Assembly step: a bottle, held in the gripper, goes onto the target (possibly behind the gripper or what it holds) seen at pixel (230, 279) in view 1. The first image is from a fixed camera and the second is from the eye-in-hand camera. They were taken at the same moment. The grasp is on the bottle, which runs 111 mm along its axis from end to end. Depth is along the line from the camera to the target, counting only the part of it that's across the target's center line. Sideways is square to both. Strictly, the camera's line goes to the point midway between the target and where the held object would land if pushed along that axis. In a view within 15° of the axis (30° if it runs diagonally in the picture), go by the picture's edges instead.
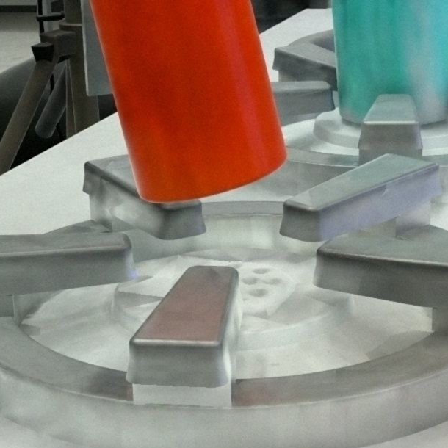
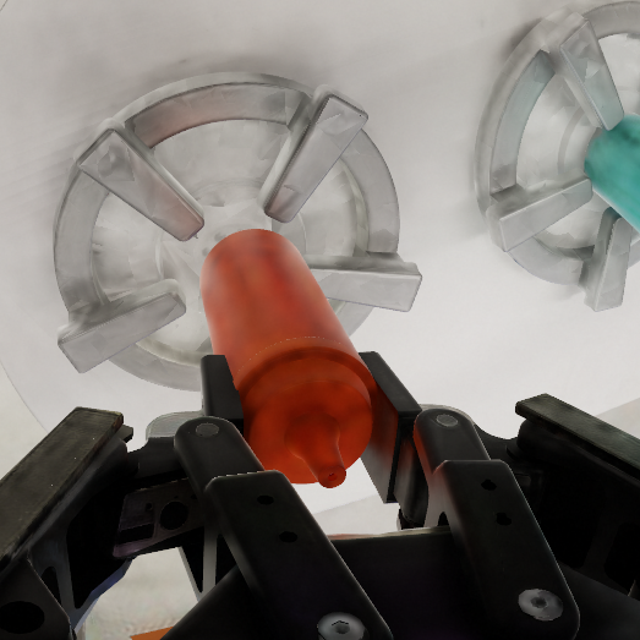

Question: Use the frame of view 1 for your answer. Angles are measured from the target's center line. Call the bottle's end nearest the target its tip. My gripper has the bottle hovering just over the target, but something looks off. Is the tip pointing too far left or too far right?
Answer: Too far right.

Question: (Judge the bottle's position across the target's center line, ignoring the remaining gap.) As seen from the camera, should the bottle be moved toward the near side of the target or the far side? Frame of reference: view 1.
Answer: near

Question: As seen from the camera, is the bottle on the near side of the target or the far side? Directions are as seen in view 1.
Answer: far

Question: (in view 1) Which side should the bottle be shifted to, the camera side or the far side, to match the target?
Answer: The camera side, 3.7 mm.

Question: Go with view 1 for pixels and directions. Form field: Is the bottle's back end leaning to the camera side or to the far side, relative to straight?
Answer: The back end leans 3° to the far side.

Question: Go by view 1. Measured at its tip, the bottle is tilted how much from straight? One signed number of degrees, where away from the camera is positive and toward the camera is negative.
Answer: -3°

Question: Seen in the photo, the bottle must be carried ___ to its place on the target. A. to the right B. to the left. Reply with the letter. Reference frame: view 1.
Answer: A
